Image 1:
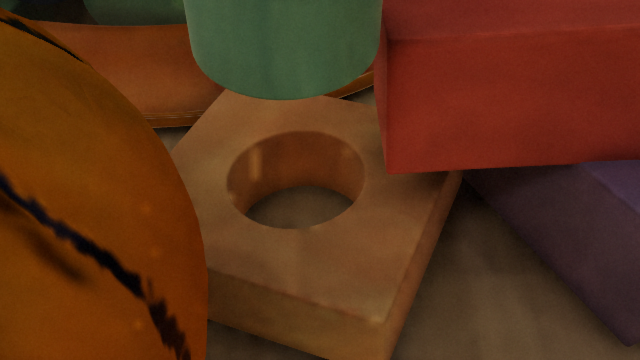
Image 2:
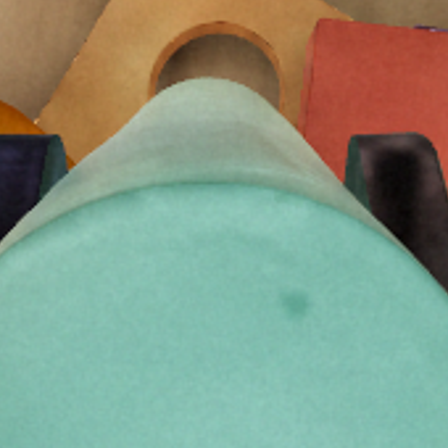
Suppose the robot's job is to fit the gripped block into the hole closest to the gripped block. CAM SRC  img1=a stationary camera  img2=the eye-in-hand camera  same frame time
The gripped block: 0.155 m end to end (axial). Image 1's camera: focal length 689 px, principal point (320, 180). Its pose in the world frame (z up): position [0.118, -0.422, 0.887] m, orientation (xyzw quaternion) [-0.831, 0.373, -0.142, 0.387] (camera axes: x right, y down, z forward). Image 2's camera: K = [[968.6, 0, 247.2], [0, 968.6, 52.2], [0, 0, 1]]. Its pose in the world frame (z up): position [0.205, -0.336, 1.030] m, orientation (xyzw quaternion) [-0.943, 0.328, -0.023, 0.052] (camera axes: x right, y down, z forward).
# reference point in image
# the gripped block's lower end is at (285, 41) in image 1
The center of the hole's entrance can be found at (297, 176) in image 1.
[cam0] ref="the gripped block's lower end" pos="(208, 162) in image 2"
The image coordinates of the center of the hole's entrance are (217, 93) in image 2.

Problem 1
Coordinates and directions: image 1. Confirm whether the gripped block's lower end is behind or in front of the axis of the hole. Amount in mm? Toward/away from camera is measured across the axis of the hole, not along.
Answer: In front, 18.9 mm
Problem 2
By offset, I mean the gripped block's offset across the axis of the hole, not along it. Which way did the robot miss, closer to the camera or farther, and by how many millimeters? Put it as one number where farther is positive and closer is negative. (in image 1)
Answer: -18.9 mm
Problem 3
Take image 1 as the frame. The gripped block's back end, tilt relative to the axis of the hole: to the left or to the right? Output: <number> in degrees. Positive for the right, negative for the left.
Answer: 1.9
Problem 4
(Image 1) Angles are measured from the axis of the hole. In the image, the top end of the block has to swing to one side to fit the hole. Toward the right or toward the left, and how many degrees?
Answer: Toward the left, 1.9°
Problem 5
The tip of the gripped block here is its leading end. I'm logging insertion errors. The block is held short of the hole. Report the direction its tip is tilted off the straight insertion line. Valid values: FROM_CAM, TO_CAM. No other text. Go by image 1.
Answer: FROM_CAM
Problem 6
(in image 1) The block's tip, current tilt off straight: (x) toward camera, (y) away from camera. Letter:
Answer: y
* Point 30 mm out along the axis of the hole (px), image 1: (287, 82)
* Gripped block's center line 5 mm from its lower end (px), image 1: (284, 20)
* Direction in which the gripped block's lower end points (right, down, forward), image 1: [0.01, 0.67, 0.74]
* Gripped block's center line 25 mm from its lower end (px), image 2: (207, 178)
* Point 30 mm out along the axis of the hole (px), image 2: (214, 84)
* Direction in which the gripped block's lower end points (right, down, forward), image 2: [-0.04, -0.01, 1.00]
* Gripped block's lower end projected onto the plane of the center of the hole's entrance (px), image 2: (214, 162)
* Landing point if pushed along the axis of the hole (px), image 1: (303, 225)
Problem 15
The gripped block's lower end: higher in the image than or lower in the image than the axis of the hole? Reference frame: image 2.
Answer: Lower
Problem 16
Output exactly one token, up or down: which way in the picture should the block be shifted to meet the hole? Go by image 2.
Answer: up
